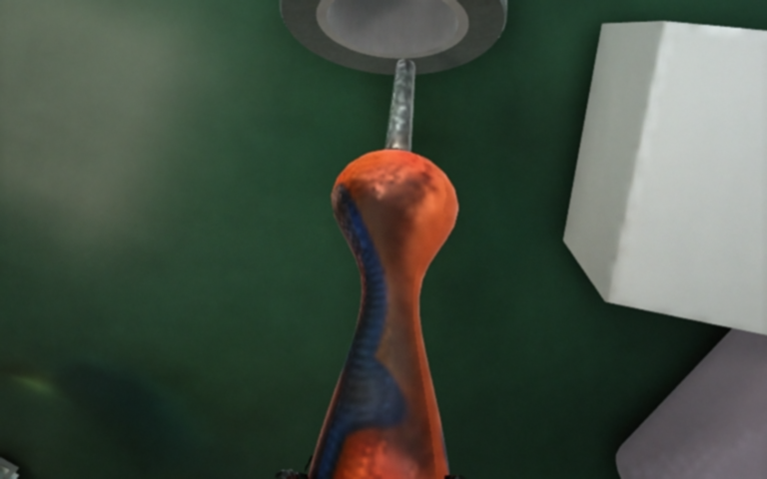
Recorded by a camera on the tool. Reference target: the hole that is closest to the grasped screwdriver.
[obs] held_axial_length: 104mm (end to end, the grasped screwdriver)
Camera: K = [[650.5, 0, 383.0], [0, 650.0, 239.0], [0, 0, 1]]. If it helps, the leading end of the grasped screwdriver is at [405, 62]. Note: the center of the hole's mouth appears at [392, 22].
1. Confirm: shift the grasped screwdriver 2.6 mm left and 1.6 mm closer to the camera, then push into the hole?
Yes. It's already straight, so go ahead.
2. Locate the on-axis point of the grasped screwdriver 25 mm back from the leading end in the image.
[396, 206]
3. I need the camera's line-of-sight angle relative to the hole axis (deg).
59
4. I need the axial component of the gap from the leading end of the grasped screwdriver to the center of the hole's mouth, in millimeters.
6.1
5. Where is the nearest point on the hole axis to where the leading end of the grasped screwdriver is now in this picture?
[390, 56]
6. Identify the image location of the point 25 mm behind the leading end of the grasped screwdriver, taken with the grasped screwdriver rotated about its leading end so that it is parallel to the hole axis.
[397, 205]
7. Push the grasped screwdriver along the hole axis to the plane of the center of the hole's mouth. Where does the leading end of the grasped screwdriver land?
[407, 29]
